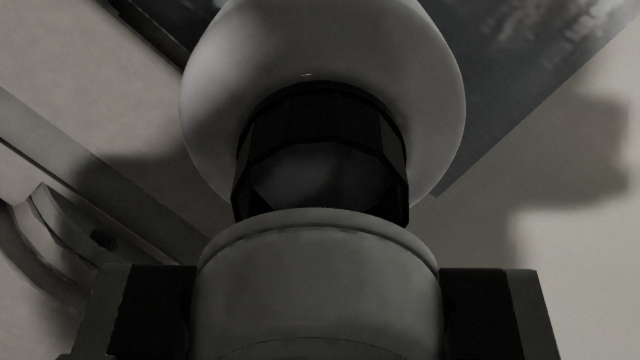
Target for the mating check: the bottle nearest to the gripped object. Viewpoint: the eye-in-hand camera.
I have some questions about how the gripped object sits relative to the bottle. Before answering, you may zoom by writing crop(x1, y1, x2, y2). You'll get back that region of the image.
crop(120, 20, 460, 360)
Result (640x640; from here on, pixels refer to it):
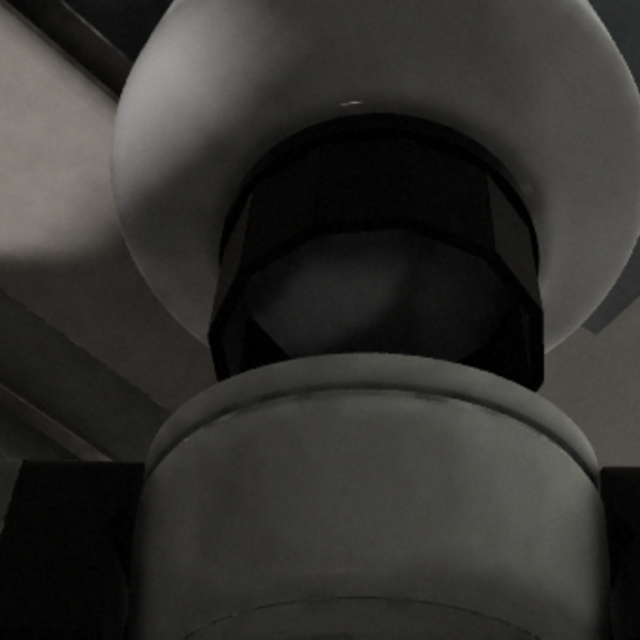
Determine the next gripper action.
Swing the gripped object's back end 13° closer to the camera, pivoting on its leading end. Then push it straight on.
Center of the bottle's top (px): [378, 358]
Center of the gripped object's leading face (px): [372, 488]
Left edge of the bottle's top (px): [208, 356]
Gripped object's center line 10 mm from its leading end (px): [369, 590]
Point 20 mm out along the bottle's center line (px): [376, 503]
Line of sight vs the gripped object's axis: 58°
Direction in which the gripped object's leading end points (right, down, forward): [0.02, -0.76, 0.65]
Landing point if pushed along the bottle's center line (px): [374, 359]
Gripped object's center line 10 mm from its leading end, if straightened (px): [371, 575]
